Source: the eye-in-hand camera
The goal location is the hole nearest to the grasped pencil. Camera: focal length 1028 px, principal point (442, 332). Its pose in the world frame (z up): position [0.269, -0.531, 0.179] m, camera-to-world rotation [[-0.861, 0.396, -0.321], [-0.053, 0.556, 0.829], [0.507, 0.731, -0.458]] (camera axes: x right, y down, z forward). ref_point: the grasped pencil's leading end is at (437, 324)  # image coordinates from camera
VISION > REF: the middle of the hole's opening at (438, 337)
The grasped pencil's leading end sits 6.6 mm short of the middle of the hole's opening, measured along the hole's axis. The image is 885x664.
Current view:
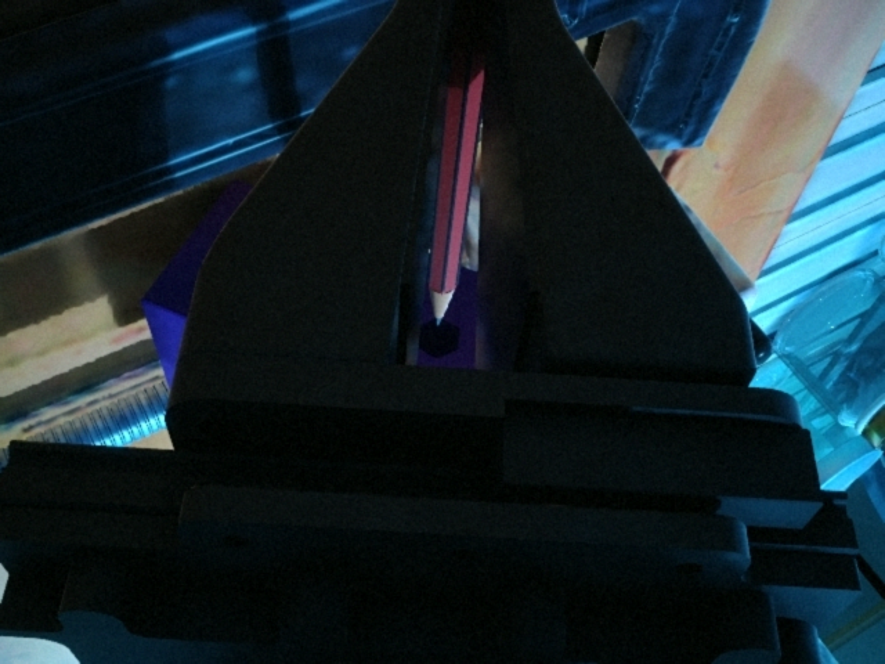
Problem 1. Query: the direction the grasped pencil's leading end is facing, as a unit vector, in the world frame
[-0.06, 0.99, -0.10]

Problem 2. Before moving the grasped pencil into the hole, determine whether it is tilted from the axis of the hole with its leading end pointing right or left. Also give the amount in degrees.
Left, 1°

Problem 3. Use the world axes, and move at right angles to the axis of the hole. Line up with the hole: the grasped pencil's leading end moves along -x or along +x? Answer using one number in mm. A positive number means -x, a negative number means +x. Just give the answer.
0.8

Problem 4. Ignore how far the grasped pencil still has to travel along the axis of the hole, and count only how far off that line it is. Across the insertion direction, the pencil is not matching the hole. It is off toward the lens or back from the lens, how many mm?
Toward the lens, 0.8 mm.

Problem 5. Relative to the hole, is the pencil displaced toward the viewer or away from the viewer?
Toward the viewer

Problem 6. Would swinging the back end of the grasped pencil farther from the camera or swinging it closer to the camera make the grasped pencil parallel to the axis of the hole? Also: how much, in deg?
Farther, 7°

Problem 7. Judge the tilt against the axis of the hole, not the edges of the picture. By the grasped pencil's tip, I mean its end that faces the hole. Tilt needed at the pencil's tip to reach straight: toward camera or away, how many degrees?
Toward, 7°

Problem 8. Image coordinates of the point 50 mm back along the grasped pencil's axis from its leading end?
(451, 201)

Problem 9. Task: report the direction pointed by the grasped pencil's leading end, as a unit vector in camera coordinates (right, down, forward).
[-0.06, 0.45, 0.89]

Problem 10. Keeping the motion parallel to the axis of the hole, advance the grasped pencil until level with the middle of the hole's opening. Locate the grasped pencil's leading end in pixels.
(436, 340)

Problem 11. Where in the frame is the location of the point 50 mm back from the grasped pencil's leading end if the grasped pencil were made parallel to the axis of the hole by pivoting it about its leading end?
(450, 176)

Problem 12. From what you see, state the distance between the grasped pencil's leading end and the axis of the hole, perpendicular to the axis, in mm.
0.9 mm
